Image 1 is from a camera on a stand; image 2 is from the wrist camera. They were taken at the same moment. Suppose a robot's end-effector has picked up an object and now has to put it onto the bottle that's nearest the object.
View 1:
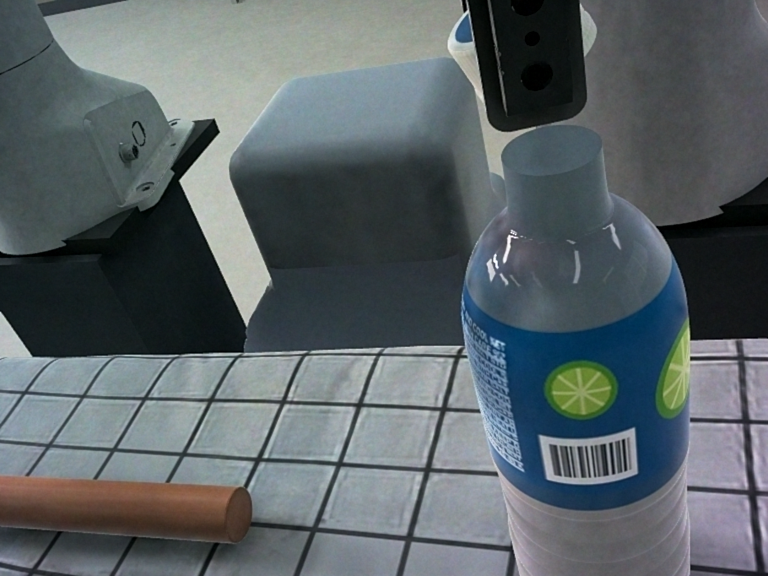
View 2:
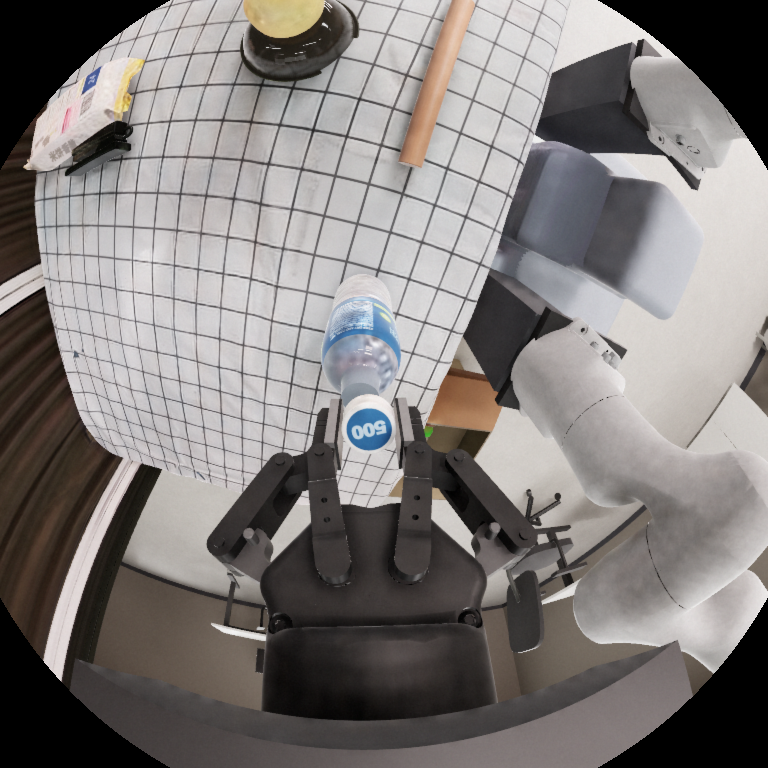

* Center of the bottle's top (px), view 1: (550, 148)
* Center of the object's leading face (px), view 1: (537, 63)
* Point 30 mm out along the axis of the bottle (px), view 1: (536, 33)
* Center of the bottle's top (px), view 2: (360, 398)
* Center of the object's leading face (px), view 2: (368, 419)
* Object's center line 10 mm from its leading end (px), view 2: (369, 425)
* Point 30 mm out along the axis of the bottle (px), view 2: (359, 430)
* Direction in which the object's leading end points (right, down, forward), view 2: [-0.06, -0.22, 0.97]
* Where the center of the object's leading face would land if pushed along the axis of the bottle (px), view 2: (368, 398)
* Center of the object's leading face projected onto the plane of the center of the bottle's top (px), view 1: (546, 139)

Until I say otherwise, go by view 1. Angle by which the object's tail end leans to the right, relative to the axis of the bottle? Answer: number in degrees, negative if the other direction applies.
-23

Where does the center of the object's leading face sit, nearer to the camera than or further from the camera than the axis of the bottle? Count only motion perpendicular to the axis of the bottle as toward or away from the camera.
Further

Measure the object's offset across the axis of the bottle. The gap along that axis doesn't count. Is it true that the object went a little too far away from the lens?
Yes
